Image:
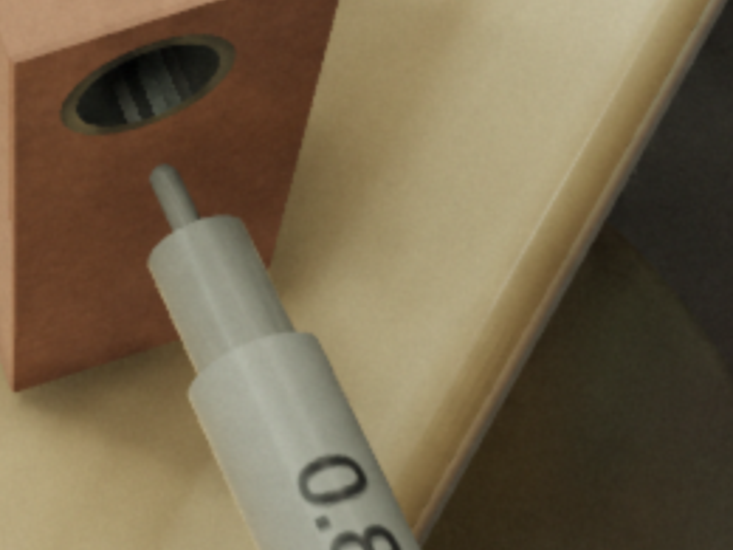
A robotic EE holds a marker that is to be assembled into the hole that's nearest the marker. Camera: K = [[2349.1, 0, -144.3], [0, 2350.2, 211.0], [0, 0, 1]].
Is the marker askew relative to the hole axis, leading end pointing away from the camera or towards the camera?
away

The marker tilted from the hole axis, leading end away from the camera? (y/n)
yes

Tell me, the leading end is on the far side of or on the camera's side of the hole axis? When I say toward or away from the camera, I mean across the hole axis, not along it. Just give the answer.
far side

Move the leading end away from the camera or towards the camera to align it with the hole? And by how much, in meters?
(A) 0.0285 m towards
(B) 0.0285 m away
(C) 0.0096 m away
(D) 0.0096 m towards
D

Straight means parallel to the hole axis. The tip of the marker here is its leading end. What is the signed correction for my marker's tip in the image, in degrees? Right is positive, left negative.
2°

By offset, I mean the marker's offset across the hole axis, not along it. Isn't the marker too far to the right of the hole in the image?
No

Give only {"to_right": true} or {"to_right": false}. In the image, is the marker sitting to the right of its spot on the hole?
{"to_right": false}

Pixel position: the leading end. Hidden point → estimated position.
(159,166)

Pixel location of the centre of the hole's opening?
(147,86)

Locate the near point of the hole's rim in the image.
(135,56)

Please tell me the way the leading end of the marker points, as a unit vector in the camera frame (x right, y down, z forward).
[-0.32, -0.82, 0.49]

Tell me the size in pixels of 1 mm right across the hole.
12.1

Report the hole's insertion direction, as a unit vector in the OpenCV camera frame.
[-0.30, -0.86, 0.40]

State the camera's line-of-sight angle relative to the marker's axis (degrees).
63°

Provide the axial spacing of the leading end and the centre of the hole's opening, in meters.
0.0032 m

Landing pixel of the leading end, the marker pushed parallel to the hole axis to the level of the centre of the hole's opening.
(146,135)

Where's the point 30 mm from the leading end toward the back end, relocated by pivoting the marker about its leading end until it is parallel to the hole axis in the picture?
(290,482)
